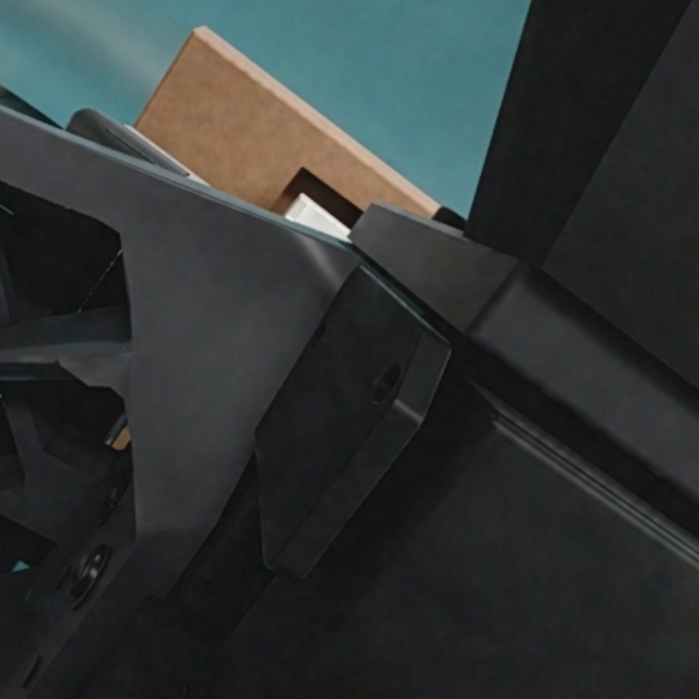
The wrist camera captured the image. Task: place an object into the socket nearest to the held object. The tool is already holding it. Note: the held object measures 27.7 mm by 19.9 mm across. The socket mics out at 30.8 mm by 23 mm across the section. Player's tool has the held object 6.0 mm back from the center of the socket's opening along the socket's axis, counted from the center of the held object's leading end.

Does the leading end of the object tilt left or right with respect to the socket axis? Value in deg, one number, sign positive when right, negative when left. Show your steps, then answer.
Leading end at (297, 260)
10 mm back along its center line: (294, 274)
If it were straight, that would be at (294, 275)
The difference has a component of 0.4 px right
At about 4.34 px/mm, that's 0.4 / 4.34 = 0.1 mm
Its tail end leans asin(0.1 / 10) = 1° that way, so its leading end points left
=> -1

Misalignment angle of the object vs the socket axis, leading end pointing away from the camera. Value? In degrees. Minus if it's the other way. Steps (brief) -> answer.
Leading end at (297, 260)
10 mm back along its center line: (294, 274)
If it were straight, that would be at (294, 275)
The difference has a component of 0.8 px towards the camera
At about 4.05 px/mm, that's 0.8 / 4.05 = 0.2 mm
Its tail end leans asin(0.2 / 10) = 1° that way, so its leading end points away from the camera
=> 1

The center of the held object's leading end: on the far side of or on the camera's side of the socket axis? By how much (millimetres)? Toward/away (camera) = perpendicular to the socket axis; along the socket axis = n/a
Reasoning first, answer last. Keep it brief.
Leading end at (297, 260), socket at (300, 241)
Gap along the axis ≈ 6.0 mm
Pushed straight in, it lands at (298, 252)
Its miss has a component of 11.3 px away from the camera
Scale that way ≈ 3.81 px/mm
Offset = 11.3 / 3.81 = 3.0 mm
=> Far side, 3.0 mm

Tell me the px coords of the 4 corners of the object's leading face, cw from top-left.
(299, 191), (365, 241), (295, 324), (231, 278)

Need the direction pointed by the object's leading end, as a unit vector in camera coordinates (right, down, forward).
[0.03, -0.40, 0.92]
